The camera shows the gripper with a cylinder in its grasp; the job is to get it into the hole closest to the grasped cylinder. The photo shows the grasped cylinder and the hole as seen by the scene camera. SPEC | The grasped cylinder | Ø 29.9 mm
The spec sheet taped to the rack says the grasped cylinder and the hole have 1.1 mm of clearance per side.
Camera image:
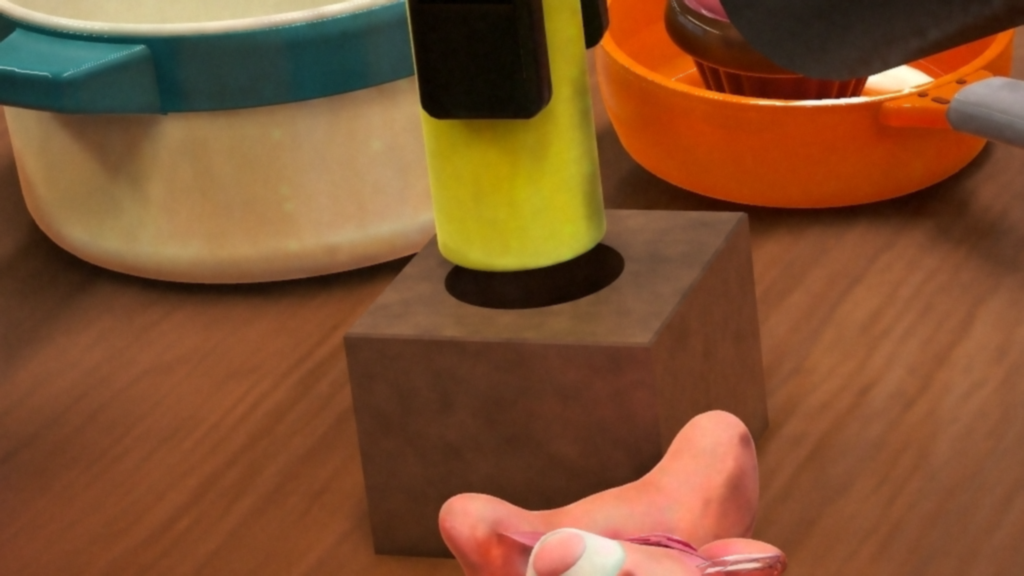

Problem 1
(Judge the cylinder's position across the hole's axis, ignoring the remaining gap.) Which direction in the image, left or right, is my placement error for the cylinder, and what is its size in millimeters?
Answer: Left, 1.3 mm

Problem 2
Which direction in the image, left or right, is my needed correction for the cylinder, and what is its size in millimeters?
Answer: Right, 1.3 mm

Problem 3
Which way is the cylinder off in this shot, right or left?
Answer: It's off to the left.

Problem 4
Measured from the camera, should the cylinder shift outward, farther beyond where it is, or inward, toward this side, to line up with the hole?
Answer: Inward
